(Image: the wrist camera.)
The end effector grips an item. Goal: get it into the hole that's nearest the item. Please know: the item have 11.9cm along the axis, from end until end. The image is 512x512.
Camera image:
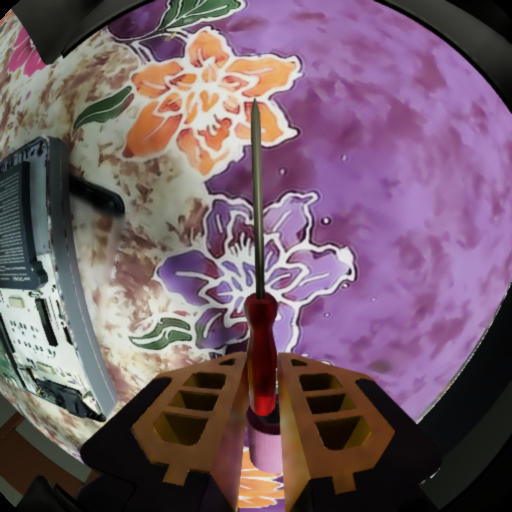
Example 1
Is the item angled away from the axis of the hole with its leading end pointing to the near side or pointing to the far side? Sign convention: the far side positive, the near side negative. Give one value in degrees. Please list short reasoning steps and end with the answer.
If it were straight, the item would be seen about 42° from end-on
It's seen about 37° from end-on
Its tail end leans 42 - 37 = 5° to the near side, so its leading end points to the far side
=> 5

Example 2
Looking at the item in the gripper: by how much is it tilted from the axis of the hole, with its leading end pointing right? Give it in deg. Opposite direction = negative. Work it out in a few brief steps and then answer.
Leading end at (262, 410)
50 mm back along its center line: (260, 319)
If it were straight, that would be at (261, 313)
The difference has a component of 0.5 px left
At about 2.93 px/mm, that's 0.5 / 2.93 = 0.2 mm
Its tail end leans asin(0.2 / 50) = 0° that way
=> 0

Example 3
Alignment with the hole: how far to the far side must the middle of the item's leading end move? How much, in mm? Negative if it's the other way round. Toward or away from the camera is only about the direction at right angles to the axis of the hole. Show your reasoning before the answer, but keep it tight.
Leading end at (262, 410), hole at (275, 413)
Gap along the axis ≈ 6.1 mm
Pushed straight in, it lands at (263, 418)
Its miss has a component of 5.3 px to the near side
Scale that way ≈ 1.51 px/mm
Offset = 5.3 / 1.51 = 3.5 mm
=> 3.5

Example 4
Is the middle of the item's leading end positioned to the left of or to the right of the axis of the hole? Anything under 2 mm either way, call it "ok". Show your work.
Leading end at (262, 410), hole at (275, 413)
Gap along the axis ≈ 6.1 mm
Pushed straight in, it lands at (263, 418)
Its miss has a component of 12.8 px left
Scale that way ≈ 2.14 px/mm
Offset = 12.8 / 2.14 = 6.0 mm
=> Left
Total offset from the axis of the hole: 7.0 mm
